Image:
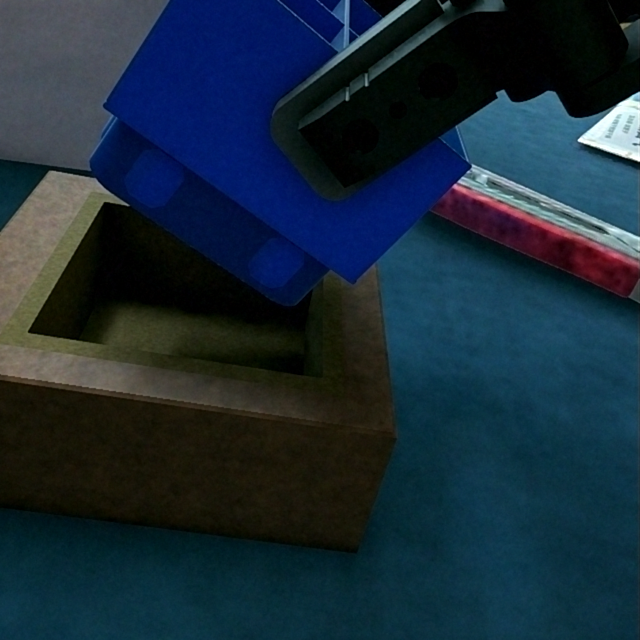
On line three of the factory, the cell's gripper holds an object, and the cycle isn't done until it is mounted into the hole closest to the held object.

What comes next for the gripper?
Swing the object's tail end 28 degrees left and 5 degrees to the far side, pivoting on its bottom. Move the object 1 mm left and 5 mm to the near side. Then slide it straight in.
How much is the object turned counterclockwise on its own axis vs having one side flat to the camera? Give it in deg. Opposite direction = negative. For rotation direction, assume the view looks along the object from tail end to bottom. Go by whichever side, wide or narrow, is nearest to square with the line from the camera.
9
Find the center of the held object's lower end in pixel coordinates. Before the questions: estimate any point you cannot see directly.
[215, 192]
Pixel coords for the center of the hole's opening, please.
[199, 278]
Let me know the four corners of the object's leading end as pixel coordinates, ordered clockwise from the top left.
[144, 83], [309, 205], [296, 318], [78, 173]
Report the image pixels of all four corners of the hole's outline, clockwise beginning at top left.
[104, 201], [323, 239], [322, 378], [26, 332]
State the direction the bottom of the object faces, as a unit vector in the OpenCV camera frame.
[-0.63, 0.61, 0.48]
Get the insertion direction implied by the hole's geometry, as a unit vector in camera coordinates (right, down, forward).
[-0.19, 0.80, 0.56]
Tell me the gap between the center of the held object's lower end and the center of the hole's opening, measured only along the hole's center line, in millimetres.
23 mm
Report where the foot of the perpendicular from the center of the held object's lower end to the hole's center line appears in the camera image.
[208, 201]
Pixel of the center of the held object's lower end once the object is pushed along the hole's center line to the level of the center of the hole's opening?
[206, 268]
